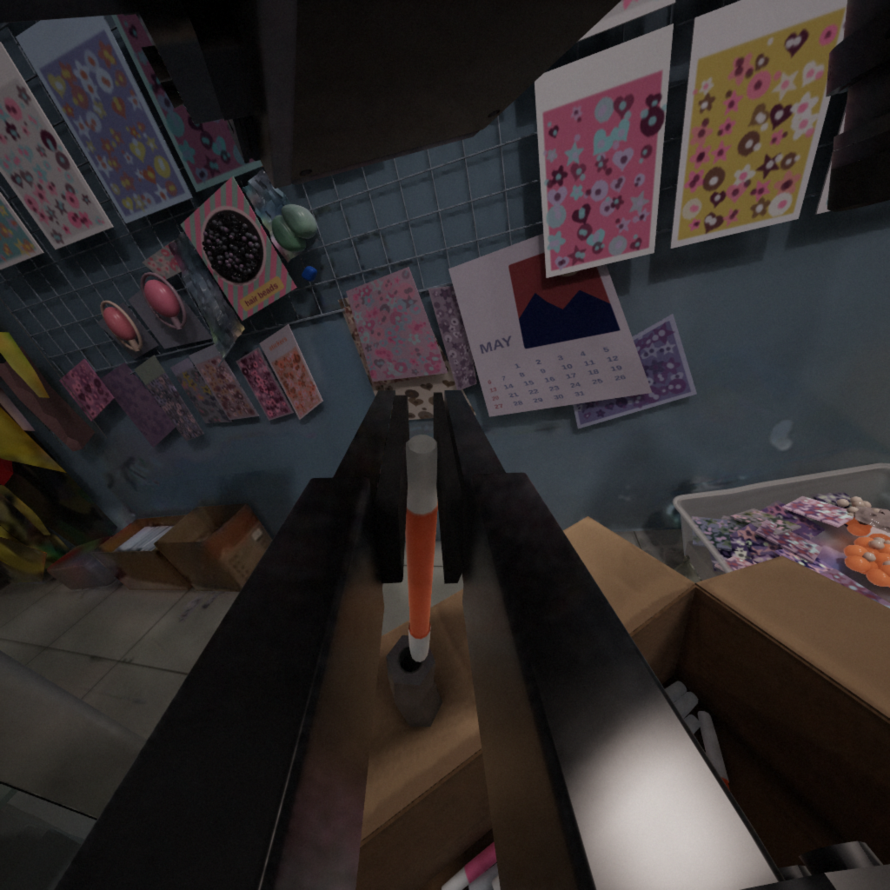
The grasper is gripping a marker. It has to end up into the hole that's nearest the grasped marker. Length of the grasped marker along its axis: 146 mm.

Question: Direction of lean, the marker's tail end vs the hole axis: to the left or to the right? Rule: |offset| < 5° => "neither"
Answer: neither

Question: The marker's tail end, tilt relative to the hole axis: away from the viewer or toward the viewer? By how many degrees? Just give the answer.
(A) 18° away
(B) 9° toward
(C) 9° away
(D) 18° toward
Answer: B

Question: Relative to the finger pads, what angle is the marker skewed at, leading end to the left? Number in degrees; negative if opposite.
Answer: 1

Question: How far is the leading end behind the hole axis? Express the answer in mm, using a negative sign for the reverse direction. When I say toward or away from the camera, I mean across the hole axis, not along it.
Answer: -5

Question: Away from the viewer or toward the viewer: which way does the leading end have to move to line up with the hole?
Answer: Away
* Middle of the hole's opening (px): (410, 658)
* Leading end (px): (419, 652)
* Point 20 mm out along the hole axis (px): (410, 641)
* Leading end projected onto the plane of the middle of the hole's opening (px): (418, 667)
